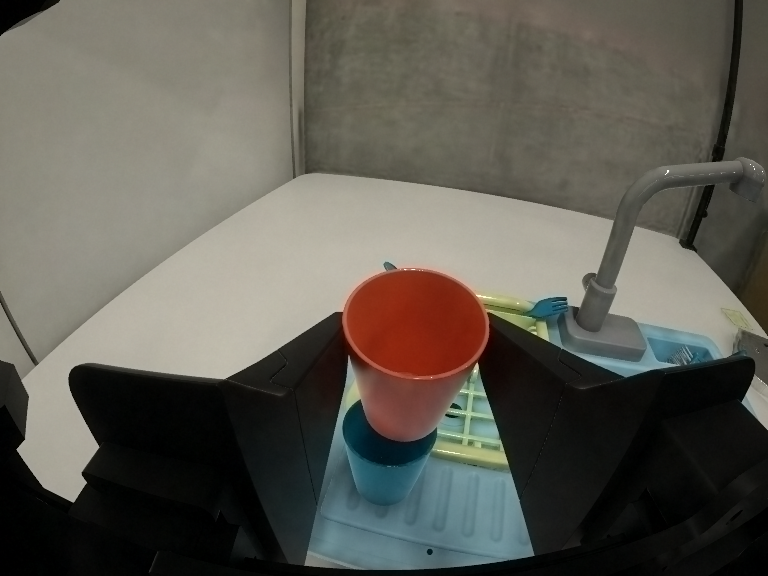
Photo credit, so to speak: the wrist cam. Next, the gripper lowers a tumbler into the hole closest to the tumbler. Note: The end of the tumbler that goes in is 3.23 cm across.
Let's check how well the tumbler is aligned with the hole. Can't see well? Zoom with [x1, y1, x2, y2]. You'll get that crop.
[240, 190, 560, 510]
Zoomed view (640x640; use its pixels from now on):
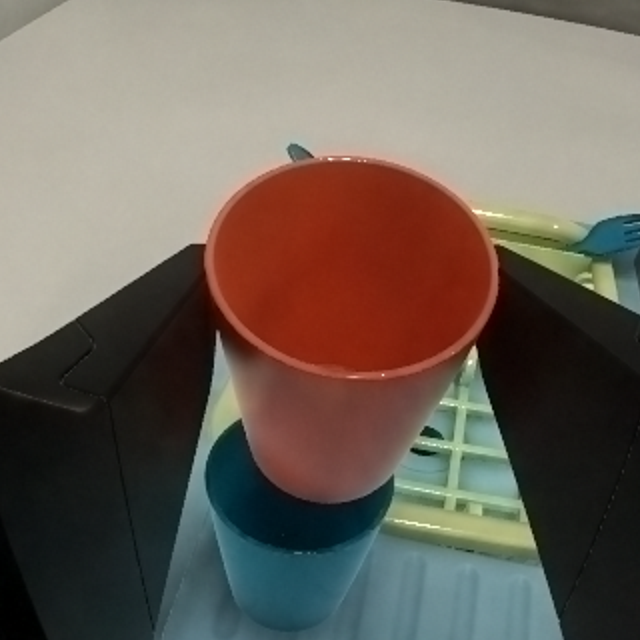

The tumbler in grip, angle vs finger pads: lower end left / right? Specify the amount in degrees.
left, 1 deg

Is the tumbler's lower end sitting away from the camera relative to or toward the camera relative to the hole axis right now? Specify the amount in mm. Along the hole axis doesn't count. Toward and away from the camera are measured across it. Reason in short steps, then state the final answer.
Lower end at [327, 432], hole at [300, 473]
Gap along the axis ≈ 17.6 mm
Pushed straight in, it lands at [320, 482]
Its miss has a component of 7.1 px toward the camera
Scale that way ≈ 3.75 px/mm
Offset = 7.1 / 3.75 = 1.9 mm
So: toward, 1.9 mm

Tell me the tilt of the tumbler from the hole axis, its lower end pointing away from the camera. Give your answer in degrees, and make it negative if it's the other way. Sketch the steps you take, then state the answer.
Lower end at [327, 432]
50 mm back along its center line: [352, 266]
If it were straight, that would be at [353, 222]
The difference has a component of 39.2 px toward the camera
At about 4.06 px/mm, that's 39.2 / 4.06 = 9.7 mm
Its tail end leans asin(9.7 / 50) = 11° that way, so its lower end points away from the camera
So: +11

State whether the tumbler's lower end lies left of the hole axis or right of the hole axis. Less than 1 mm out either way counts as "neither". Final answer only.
right

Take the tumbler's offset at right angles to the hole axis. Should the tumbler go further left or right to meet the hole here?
left
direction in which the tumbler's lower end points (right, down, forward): [-0.03, 0.72, 0.69]
